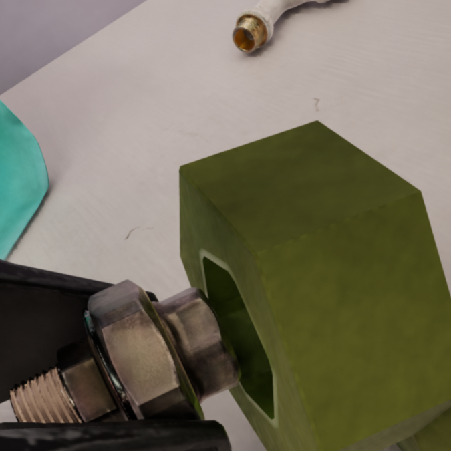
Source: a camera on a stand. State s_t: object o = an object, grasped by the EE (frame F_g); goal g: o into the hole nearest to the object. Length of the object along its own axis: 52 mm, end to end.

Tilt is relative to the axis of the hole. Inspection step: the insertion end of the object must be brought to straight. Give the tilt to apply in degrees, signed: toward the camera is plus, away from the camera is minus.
-5°

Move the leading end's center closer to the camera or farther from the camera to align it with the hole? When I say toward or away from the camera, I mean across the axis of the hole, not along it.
farther

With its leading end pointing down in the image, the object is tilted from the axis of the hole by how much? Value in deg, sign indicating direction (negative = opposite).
-4

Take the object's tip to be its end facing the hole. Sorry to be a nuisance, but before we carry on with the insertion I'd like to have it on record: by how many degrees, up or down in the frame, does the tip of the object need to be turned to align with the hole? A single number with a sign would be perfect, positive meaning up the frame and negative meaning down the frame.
-4°

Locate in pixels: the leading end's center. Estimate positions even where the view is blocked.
(219, 332)

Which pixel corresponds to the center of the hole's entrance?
(237, 337)

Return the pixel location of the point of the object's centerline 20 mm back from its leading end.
(147, 366)

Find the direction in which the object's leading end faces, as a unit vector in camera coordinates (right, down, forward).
[0.89, -0.43, 0.13]

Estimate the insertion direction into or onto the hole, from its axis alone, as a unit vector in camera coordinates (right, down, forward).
[0.91, -0.36, 0.22]

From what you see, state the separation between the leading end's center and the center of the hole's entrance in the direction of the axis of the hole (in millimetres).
4

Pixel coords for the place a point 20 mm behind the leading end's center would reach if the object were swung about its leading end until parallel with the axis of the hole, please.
(145, 362)

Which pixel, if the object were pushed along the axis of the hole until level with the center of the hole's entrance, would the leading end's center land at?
(235, 326)
